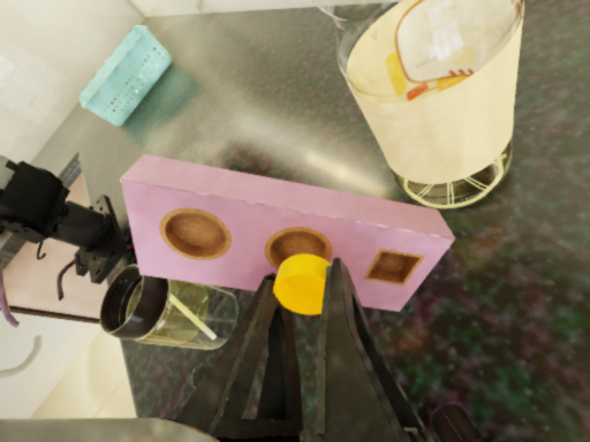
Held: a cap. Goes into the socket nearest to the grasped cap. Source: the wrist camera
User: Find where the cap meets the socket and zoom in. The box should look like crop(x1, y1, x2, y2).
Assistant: crop(220, 180, 360, 320)
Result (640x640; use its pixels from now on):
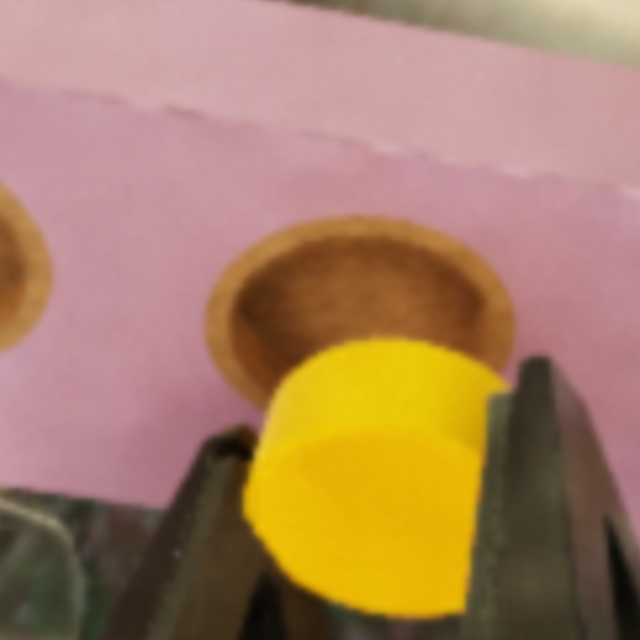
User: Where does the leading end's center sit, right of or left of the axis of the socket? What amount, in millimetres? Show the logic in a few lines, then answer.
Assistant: Leading end at (403, 432), socket at (359, 333)
Gap along the axis ≈ 16.6 mm
Pushed straight in, it lands at (401, 322)
Its miss has a component of 41.9 px right
Scale that way ≈ 8.59 px/mm
Offset = 41.9 / 8.59 = 4.9 mm
Answer: right, 4.9 mm
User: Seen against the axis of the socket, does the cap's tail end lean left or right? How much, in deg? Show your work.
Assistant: Leading end at (403, 432)
10 mm back along its center line: (391, 505)
If it were straight, that would be at (405, 509)
The difference has a component of 14.0 px left
At about 10.01 px/mm, that's 14.0 / 10.01 = 1.4 mm
Its tail end leans asin(1.4 / 10) = 8° that way, so its leading end points right
Answer: left, 8°
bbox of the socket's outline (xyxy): [228, 235, 491, 420]
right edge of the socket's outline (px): (491, 333)
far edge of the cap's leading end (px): (402, 519)
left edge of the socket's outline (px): (228, 334)
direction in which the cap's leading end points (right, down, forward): [0.16, -0.59, 0.79]
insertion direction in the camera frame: [0.02, -0.63, 0.78]
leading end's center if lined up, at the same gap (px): (358, 444)
